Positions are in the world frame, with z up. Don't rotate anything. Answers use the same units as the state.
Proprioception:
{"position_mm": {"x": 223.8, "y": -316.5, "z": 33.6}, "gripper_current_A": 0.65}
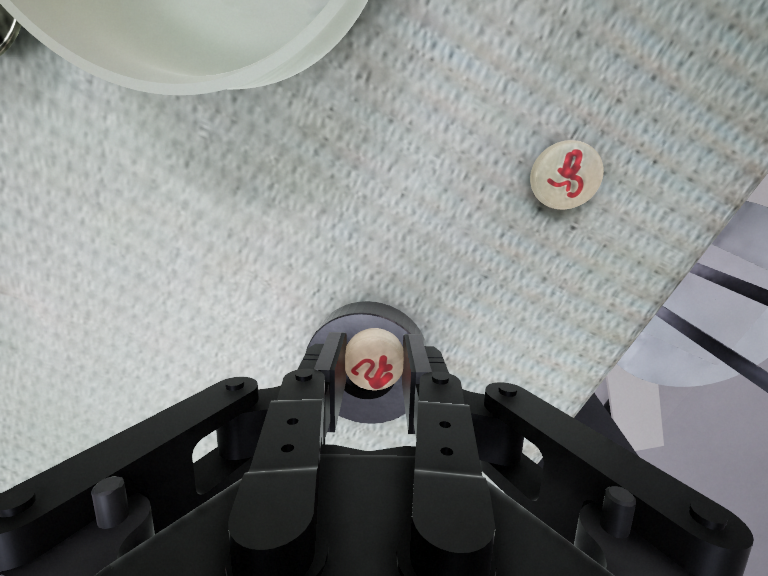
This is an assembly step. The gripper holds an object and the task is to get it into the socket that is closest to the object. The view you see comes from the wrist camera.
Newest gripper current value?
0.65 A
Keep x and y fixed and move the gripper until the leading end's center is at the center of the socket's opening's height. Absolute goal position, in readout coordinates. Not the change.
{"x": 223.8, "y": -316.5, "z": 26.2}
